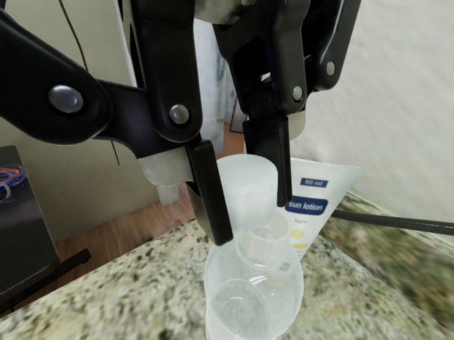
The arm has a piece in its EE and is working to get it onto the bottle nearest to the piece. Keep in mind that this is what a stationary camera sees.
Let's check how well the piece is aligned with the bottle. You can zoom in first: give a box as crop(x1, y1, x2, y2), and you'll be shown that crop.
crop(160, 120, 340, 300)
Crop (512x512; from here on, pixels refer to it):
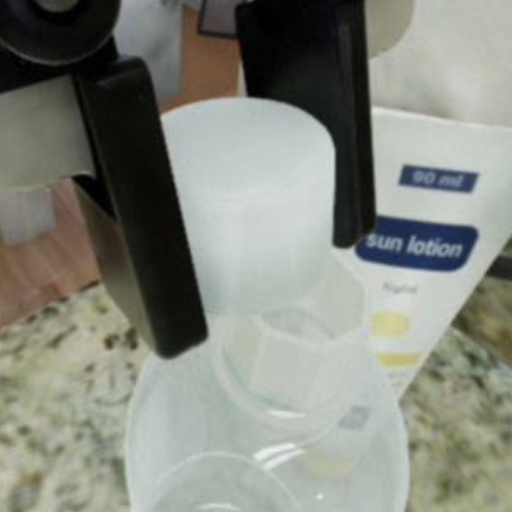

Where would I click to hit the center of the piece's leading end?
(234, 242)

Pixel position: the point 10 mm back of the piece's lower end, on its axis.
(231, 189)

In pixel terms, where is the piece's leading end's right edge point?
(331, 254)

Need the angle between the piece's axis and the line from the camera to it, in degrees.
48.5

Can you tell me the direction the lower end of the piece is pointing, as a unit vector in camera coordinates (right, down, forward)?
[0.10, 0.87, 0.49]

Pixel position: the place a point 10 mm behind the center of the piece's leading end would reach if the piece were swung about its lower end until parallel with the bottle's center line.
(241, 193)

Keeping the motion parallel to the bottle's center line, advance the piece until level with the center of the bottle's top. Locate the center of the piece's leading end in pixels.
(229, 280)

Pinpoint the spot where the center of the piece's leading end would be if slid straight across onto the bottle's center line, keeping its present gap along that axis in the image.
(313, 249)

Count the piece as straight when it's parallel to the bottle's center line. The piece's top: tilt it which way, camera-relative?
Toward the camera.

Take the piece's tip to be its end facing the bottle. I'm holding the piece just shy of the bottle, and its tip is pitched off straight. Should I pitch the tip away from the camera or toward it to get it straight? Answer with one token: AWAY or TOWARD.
AWAY

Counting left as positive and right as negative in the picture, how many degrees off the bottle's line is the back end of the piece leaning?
9.3°

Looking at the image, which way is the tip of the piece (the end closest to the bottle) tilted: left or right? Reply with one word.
right
